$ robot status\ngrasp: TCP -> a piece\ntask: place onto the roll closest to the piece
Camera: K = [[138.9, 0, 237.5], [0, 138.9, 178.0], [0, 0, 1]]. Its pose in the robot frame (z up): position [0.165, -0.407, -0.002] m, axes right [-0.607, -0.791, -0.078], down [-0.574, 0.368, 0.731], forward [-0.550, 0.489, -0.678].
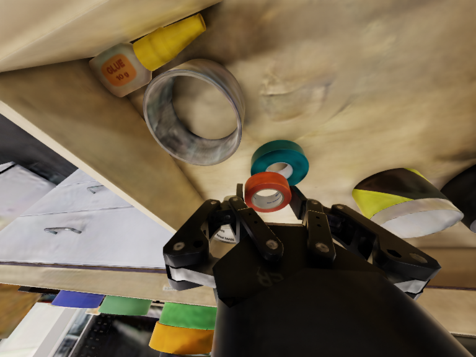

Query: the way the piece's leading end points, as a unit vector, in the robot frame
[-0.05, 0.07, -1.00]

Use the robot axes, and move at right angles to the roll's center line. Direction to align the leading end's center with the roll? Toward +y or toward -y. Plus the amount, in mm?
-y, 17.2 mm

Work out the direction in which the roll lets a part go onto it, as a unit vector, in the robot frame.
[0.00, 0.00, -1.00]

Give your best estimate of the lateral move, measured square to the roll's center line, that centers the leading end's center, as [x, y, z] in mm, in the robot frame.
[-5.3, -17.2, 0.0]

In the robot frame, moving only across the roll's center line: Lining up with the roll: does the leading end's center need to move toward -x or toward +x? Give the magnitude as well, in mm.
-x, 5.3 mm

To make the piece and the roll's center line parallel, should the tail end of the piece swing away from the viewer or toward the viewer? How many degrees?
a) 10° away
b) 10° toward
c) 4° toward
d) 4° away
d

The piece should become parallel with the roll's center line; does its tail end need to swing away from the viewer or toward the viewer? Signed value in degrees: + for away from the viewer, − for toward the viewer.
4

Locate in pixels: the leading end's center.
(265, 187)

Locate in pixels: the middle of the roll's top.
(278, 172)

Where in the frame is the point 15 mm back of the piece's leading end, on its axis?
(267, 196)

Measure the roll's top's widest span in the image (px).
59 px

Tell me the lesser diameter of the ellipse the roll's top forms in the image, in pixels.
40 px

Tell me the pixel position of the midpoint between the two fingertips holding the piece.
(265, 190)

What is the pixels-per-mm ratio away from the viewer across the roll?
0.5

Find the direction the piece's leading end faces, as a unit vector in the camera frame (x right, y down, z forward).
[0.05, -0.67, 0.74]

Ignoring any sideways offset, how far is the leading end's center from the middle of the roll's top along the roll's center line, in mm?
21.0 mm

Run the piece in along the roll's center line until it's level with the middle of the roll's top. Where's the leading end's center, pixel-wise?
(265, 175)

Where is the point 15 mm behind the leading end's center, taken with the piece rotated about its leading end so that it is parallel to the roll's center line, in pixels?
(266, 197)

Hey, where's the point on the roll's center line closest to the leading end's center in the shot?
(280, 185)
